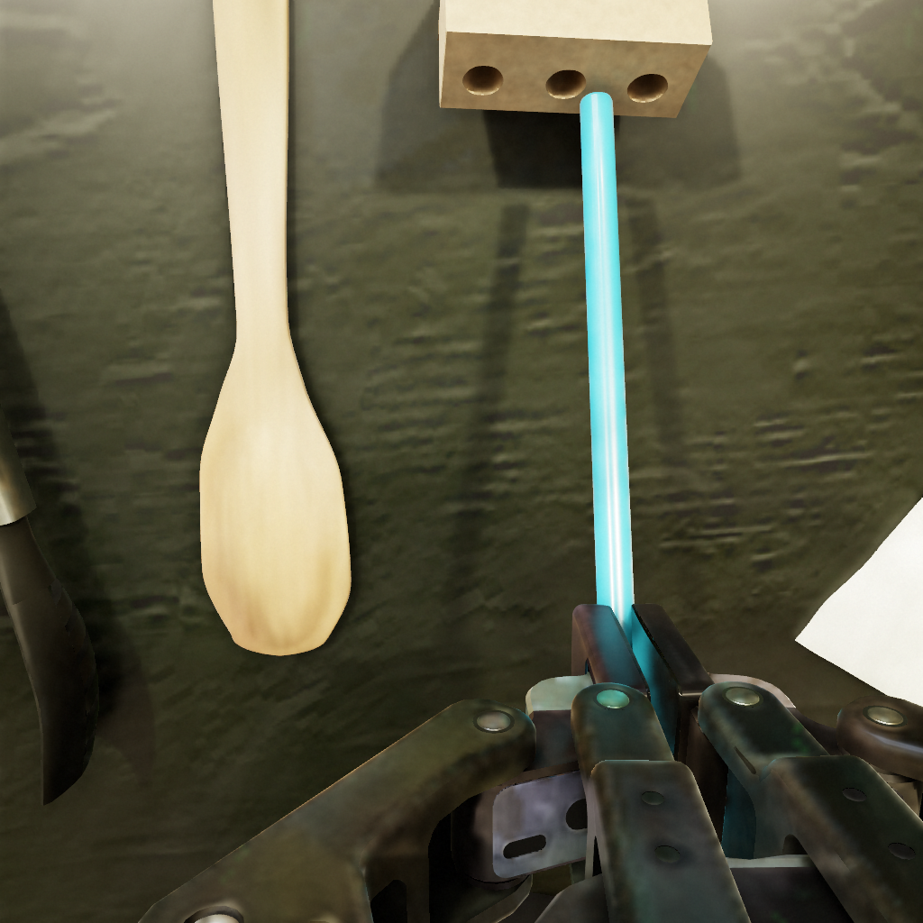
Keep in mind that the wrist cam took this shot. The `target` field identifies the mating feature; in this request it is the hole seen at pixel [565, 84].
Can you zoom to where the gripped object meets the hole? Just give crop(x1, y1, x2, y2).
crop(480, 60, 660, 240)
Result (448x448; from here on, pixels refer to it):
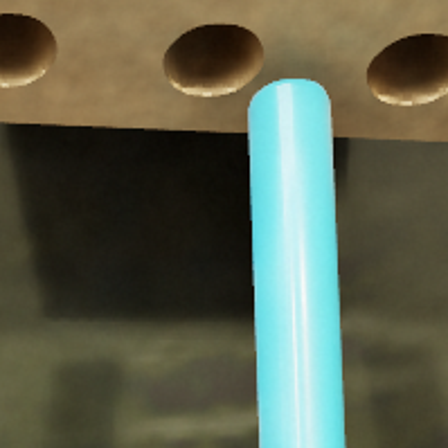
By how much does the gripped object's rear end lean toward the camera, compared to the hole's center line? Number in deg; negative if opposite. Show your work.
If it were straight, the gripped object would be seen about 51° from end-on
It's seen about 57° from end-on
Its rear end leans 57 - 51 = 6° away from the camera, so its leading end points toward the camera
=> -6
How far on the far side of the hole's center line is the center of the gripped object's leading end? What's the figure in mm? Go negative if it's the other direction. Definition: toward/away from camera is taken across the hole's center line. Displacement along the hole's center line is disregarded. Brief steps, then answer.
Leading end at (288, 97), hole at (213, 60)
Gap along the axis ≈ 2.2 mm
Pushed straight in, it lands at (287, 76)
Its miss has a component of 26.4 px away from the camera
Scale that way ≈ 7.86 px/mm
Offset = 26.4 / 7.86 = 3.4 mm
=> 3.4
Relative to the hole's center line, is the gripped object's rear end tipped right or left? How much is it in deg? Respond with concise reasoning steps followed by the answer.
Leading end at (288, 97)
20 mm back along its center line: (296, 303)
If it were straight, that would be at (303, 290)
The difference has a component of 6.9 px left
At about 11.68 px/mm, that's 6.9 / 11.68 = 0.6 mm
Its rear end leans asin(0.6 / 20) = 2° that way, so its leading end points right
=> left, 2°
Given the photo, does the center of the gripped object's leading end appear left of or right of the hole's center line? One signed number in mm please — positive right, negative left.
6.4
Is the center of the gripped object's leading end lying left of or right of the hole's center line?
right
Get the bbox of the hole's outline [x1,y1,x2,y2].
[162, 23, 264, 95]
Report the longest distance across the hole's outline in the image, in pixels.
102 px
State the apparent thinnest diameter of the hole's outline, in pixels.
72 px
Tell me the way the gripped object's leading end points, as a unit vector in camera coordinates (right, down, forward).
[-0.01, -0.98, 0.18]
